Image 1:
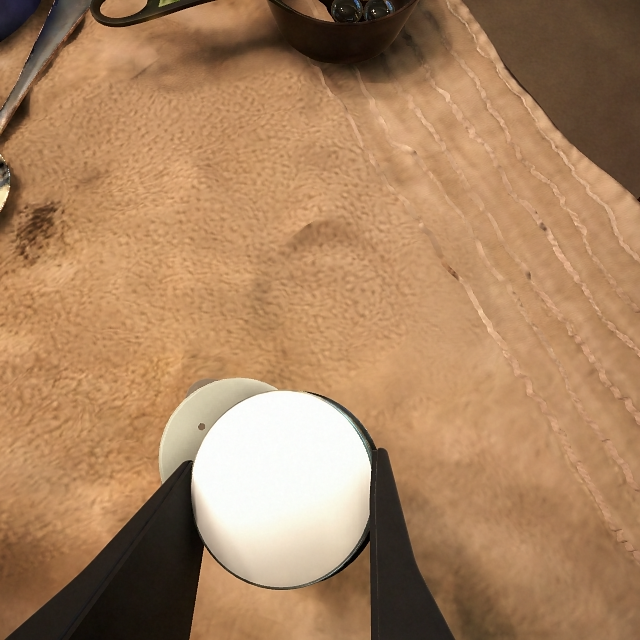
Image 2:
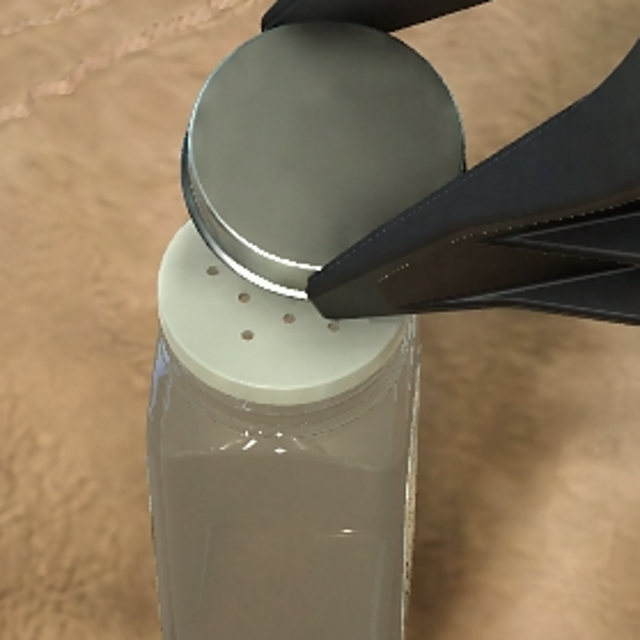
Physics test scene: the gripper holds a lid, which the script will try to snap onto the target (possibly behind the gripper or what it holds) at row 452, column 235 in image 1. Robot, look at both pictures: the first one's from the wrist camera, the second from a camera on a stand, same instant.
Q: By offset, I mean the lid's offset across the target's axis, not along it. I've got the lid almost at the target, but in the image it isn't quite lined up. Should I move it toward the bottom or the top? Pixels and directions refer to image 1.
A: top
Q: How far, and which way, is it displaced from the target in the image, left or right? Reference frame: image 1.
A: 13.8 mm right
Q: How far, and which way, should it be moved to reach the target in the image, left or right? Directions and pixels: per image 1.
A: 13.8 mm left
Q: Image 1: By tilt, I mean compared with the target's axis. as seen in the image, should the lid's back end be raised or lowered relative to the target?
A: it should be raised.
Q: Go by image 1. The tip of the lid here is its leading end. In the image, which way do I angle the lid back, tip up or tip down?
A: Tip down
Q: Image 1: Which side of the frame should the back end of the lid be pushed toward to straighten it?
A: Right
